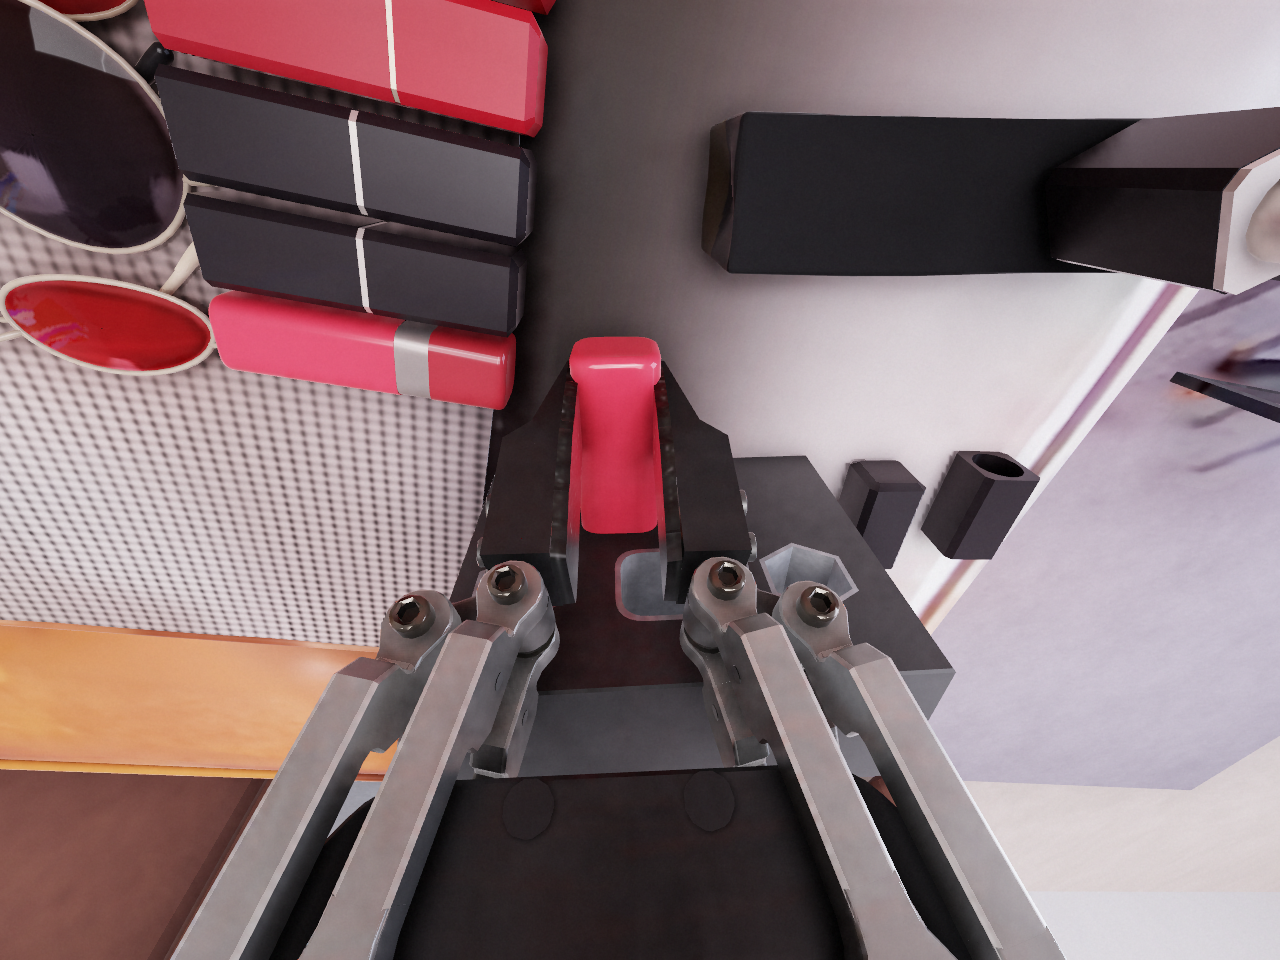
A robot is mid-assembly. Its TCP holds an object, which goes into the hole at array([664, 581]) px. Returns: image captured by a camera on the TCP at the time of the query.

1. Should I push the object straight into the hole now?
Not yet. Swing the object's tail end 2.4 degrees towards the camera, pivoting on its leading end. Shift the object 12.1 mm right and 16.1 mm towards the camera. Then guide it straight in.

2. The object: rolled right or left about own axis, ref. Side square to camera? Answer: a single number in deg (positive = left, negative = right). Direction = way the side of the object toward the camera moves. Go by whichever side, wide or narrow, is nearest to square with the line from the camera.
1.1
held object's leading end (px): [619, 510]
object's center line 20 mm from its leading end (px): [618, 446]
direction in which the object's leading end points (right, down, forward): [0.00, 0.86, 0.51]
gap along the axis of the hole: 11.1 mm
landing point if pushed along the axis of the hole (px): [620, 541]
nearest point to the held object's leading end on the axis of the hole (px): [665, 549]
